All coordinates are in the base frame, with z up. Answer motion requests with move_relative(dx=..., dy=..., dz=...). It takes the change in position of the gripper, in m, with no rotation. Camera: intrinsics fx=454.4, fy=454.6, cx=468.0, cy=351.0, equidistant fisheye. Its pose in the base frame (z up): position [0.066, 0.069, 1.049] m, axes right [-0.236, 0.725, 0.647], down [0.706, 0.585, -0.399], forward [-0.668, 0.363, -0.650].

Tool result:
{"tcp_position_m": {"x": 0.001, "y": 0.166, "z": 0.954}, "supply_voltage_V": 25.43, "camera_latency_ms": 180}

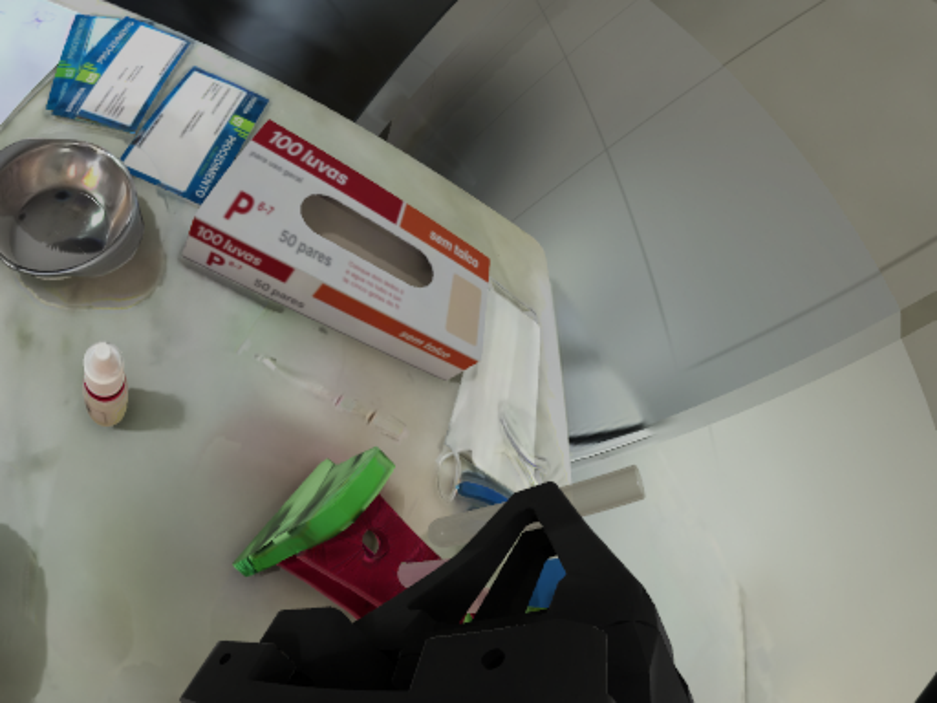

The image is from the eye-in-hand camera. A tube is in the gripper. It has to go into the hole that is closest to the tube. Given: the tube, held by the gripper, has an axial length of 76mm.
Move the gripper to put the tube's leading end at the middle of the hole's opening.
move_relative(dx=0.002, dy=-0.004, dz=-0.031)

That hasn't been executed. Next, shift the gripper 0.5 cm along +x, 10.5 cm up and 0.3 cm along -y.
move_relative(dx=0.005, dy=-0.003, dz=0.105)
